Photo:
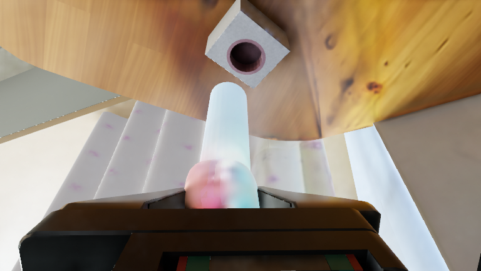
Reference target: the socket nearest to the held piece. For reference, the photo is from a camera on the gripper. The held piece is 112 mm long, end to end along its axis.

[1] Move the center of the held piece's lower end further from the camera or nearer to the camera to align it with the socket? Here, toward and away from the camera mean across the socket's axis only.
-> Nearer
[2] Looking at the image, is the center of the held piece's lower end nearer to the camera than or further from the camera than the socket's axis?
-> Further
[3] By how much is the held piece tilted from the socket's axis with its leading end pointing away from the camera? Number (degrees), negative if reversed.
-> 6
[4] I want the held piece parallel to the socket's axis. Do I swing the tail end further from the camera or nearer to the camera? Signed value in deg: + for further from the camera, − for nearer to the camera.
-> 6
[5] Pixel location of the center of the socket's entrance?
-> [246, 57]
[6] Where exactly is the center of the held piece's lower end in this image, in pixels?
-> [228, 97]
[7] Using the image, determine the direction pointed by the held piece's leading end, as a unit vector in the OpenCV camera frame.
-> [0.00, -0.55, 0.83]
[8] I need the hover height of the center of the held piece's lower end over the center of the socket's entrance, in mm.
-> 52.6 mm
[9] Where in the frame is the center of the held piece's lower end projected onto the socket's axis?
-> [247, 93]
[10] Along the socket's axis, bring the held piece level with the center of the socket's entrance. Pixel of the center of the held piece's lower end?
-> [230, 61]
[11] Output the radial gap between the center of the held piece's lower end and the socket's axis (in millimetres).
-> 12.5 mm
